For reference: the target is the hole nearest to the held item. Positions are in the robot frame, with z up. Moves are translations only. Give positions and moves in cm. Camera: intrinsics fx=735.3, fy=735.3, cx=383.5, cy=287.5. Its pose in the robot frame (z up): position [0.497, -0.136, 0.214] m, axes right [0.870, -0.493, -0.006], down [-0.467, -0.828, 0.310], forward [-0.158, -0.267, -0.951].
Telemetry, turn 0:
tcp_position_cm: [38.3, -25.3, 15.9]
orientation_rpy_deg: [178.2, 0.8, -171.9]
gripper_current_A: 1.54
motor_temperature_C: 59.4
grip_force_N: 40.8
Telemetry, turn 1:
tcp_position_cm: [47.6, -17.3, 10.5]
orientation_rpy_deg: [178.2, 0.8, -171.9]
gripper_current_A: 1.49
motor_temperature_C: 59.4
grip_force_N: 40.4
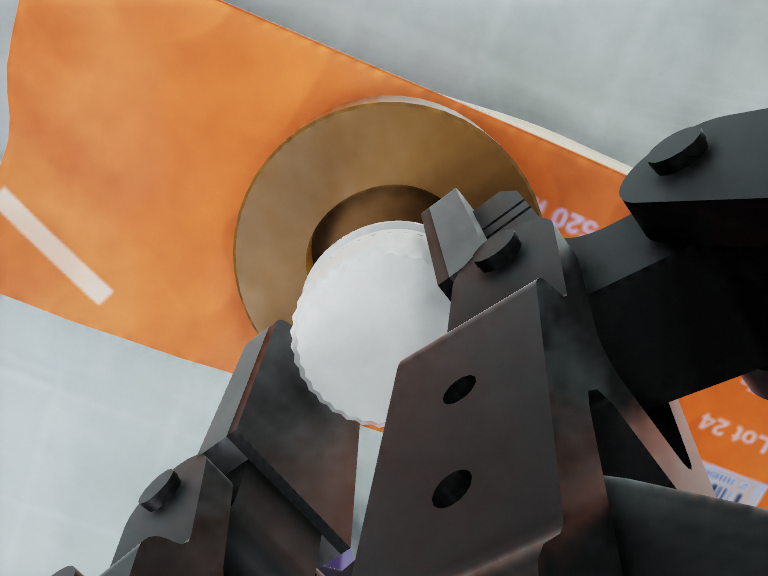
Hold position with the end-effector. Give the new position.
[47.6, -17.3, 10.5]
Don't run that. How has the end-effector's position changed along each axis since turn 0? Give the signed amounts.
[9.3, 8.0, -5.4]
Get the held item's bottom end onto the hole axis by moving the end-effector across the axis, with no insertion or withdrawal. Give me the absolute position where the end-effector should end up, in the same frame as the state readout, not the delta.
[47.6, -17.3, 10.5]
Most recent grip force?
40.4 N
